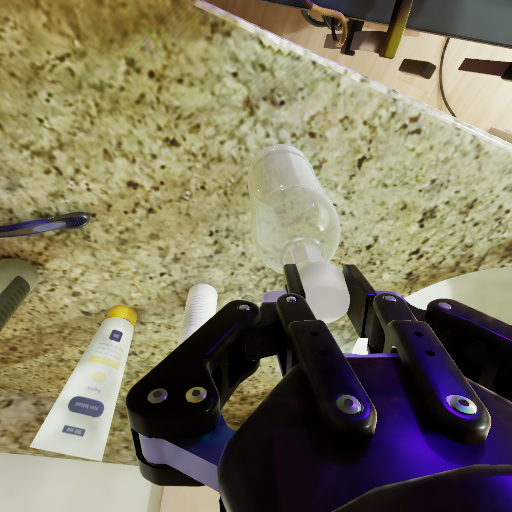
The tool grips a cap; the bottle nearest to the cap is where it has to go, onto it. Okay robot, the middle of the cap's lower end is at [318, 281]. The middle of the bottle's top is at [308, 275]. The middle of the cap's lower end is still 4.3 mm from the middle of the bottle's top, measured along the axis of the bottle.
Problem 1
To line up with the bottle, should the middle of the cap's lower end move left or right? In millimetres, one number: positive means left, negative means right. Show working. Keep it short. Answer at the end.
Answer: Leading end at [318, 281], bottle at [308, 275]
Gap along the axis ≈ 4.3 mm
Pushed straight on, it lands at [316, 277]
Its miss has a component of 7.6 px right
Scale that way ≈ 1.82 px/mm
Offset = 7.6 / 1.82 = 4.2 mm
=> 4.2
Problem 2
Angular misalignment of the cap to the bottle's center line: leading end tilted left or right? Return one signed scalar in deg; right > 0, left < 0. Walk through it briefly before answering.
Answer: Leading end at [318, 281]
10 mm back along its center line: [320, 294]
If it were straight, that would be at [322, 294]
The difference has a component of 1.3 px left
At about 1.94 px/mm, that's 1.3 / 1.94 = 0.7 mm
Its tail end leans asin(0.7 / 10) = 4° that way, so its leading end points right
=> 4
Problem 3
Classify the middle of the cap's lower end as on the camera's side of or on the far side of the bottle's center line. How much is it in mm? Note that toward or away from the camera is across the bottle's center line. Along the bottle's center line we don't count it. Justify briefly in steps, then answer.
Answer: Leading end at [318, 281], bottle at [308, 275]
Gap along the axis ≈ 4.3 mm
Pushed straight on, it lands at [316, 277]
Its miss has a component of 3.6 px away from the camera
Scale that way ≈ 1.37 px/mm
Offset = 3.6 / 1.37 = 2.6 mm
=> far side, 2.6 mm
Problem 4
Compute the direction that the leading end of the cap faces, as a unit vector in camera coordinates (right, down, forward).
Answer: [0.02, -0.58, 0.81]
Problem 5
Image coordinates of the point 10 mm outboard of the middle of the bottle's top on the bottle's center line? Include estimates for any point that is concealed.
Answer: [311, 287]
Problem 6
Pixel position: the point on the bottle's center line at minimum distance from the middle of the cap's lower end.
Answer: [309, 280]
